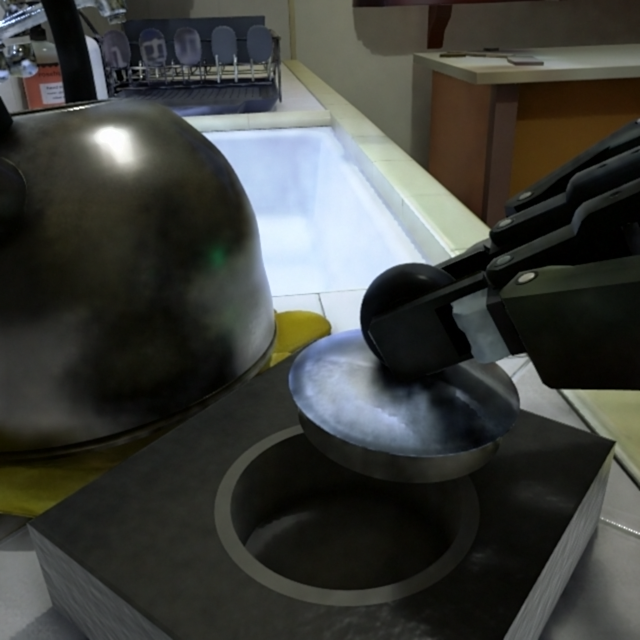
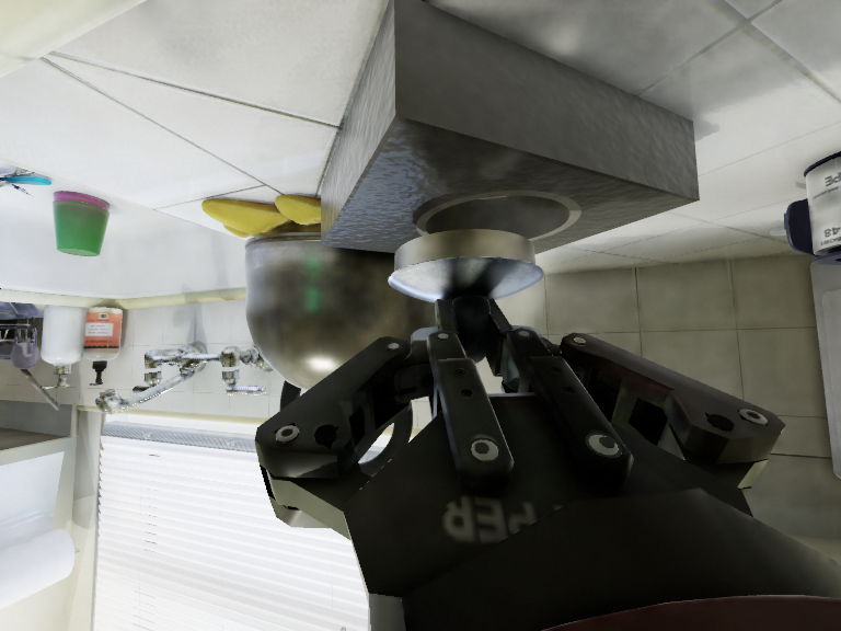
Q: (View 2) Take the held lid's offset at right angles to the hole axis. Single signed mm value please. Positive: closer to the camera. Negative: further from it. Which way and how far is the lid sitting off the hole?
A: 17.9

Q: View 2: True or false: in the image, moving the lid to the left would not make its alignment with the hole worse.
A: False

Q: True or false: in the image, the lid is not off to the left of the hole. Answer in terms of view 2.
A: False

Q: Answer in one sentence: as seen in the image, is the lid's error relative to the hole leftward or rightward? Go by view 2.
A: Its error is leftward.

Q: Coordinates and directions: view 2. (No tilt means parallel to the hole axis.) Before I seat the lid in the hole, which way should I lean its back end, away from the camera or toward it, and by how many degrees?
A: Away from the camera, by 5 degrees.

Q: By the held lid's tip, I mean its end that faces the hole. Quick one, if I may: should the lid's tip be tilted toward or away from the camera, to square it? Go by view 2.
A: Toward
